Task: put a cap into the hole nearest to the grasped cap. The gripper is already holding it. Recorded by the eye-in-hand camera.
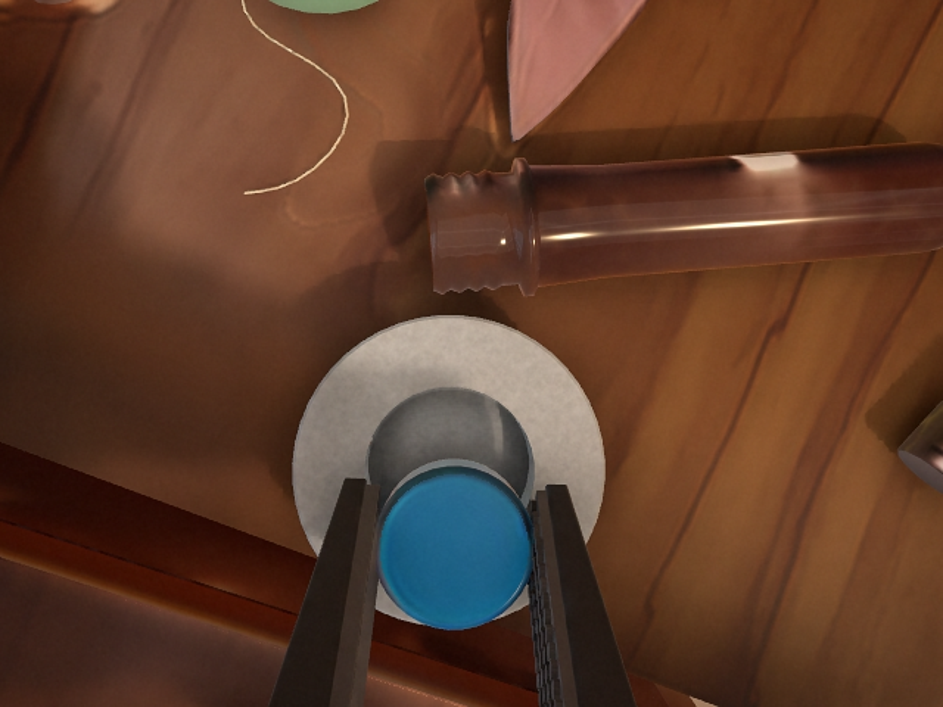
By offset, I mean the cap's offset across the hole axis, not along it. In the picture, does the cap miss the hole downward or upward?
It misses downward in the picture.
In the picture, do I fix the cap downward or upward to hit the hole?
Fix it upward in the picture.
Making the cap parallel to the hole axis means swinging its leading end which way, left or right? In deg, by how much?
Left, 1°
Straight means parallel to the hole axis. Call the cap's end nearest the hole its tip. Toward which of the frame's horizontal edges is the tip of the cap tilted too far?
Toward the bottom edge
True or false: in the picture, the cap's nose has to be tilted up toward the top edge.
True
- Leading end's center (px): (453, 532)
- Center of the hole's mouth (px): (449, 471)
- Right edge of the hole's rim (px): (534, 471)
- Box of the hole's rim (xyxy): [364, 387, 534, 556]
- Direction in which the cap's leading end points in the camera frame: [-0.03, 0.04, 1.00]
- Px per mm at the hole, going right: 4.5
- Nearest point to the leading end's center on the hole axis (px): (450, 474)
